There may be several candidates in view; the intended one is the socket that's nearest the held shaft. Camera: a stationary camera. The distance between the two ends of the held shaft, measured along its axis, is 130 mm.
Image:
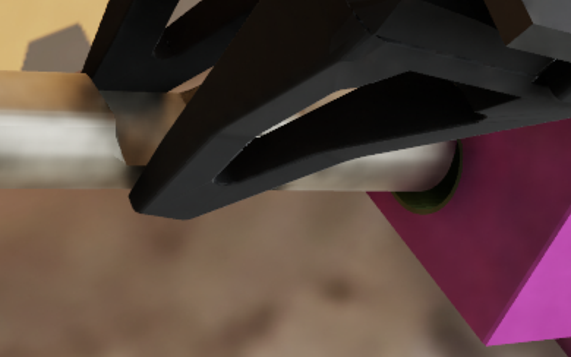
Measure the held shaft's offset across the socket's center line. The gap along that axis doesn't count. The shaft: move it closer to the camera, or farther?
Farther
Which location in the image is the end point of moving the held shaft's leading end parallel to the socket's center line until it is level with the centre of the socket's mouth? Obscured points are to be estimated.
(431,138)
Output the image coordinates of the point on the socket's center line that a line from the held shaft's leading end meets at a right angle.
(416,156)
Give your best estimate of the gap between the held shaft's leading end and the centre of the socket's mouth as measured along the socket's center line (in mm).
1.5
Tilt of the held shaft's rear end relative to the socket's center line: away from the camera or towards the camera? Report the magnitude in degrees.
2° away
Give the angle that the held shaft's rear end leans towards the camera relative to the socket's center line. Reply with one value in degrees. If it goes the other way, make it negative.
-2
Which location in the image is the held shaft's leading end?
(426,138)
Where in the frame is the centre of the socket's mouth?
(421,155)
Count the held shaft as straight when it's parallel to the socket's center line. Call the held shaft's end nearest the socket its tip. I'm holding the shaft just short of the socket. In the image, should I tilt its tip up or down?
Up
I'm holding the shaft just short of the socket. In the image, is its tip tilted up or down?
Down
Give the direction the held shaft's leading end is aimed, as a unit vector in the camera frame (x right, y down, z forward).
[0.75, 0.01, 0.66]
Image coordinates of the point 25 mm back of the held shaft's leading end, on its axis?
(325,136)
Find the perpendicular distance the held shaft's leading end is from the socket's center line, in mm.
4.4
